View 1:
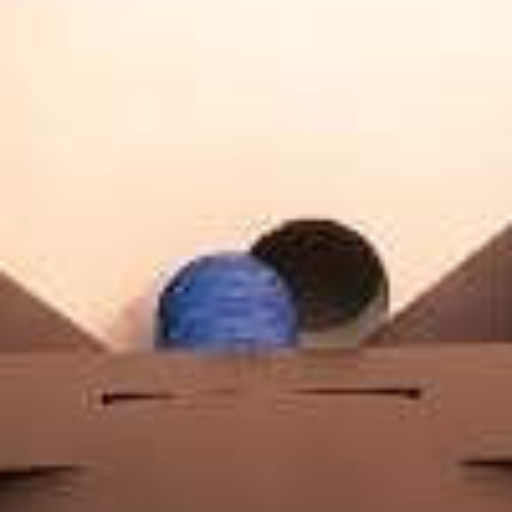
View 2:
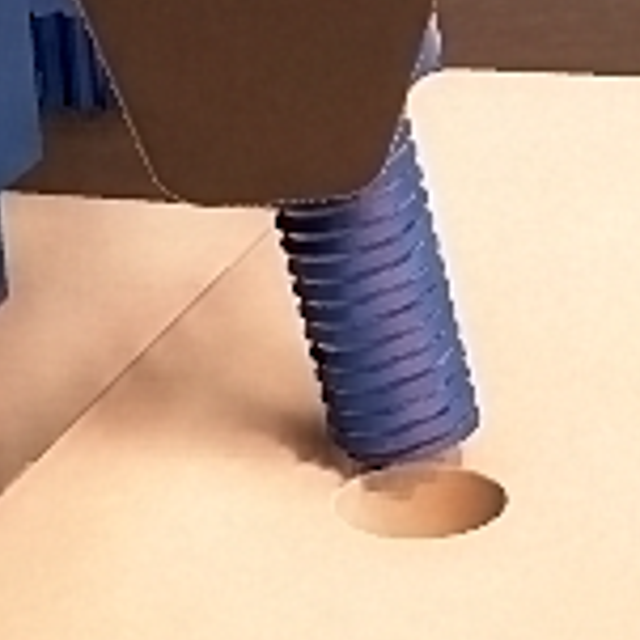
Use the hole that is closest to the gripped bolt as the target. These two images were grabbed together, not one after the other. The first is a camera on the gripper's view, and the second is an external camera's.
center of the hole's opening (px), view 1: [311, 296]
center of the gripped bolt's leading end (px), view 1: [225, 318]
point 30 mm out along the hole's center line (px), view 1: [304, 390]
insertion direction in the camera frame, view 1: [0.00, -0.14, 0.99]
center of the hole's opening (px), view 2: [419, 499]
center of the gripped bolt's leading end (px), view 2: [407, 430]
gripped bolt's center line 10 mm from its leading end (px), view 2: [365, 265]
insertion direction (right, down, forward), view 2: [0.08, 0.88, 0.46]
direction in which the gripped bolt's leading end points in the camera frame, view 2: [0.28, 0.84, 0.47]
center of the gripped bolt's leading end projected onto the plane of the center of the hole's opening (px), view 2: [407, 460]
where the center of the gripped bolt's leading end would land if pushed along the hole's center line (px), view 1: [226, 313]
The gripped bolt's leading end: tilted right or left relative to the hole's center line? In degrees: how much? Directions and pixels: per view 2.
right, 11.1°
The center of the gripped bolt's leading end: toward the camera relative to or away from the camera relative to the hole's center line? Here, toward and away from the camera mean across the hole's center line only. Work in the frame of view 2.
away
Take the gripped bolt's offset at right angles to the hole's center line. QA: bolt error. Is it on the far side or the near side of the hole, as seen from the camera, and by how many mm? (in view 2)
Far side, 5.0 mm
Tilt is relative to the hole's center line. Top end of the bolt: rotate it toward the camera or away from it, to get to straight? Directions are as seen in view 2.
Away
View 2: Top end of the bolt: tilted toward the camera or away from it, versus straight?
Toward
